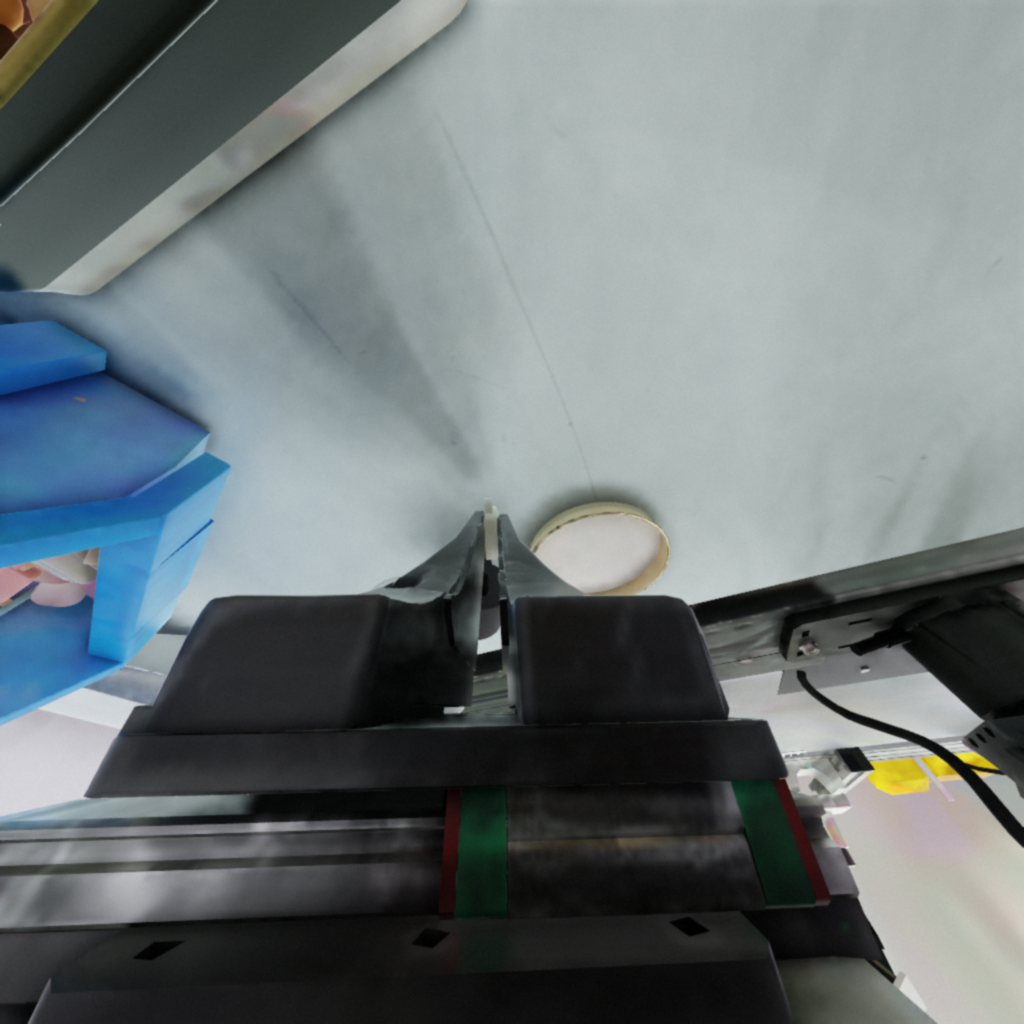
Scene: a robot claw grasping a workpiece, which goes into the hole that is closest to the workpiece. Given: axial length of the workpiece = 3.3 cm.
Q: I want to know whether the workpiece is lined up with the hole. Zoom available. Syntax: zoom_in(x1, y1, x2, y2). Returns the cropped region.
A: zoom_in(400, 460, 550, 610)
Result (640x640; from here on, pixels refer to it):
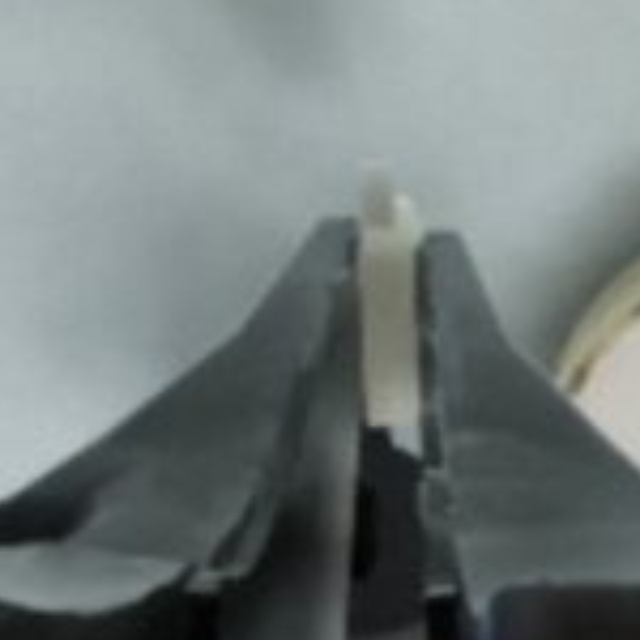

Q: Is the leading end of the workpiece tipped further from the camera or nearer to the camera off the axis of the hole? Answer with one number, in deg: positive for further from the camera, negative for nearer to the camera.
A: -8

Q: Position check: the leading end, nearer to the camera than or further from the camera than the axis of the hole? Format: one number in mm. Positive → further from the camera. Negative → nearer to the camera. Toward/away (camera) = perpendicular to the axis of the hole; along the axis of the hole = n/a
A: 2.2

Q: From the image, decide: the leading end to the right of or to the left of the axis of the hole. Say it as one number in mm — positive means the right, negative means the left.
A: 2.6

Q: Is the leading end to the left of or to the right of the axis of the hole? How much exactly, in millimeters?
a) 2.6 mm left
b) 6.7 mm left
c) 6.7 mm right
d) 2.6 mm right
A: d

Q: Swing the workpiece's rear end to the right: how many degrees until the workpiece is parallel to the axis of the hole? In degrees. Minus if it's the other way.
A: 9

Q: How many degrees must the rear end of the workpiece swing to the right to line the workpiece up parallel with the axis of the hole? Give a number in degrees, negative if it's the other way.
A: 9
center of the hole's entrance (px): [350, 529]
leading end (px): [393, 406]
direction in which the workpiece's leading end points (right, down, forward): [-0.01, 0.86, 0.51]
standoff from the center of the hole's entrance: 22.0 mm
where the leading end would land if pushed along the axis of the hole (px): [372, 519]
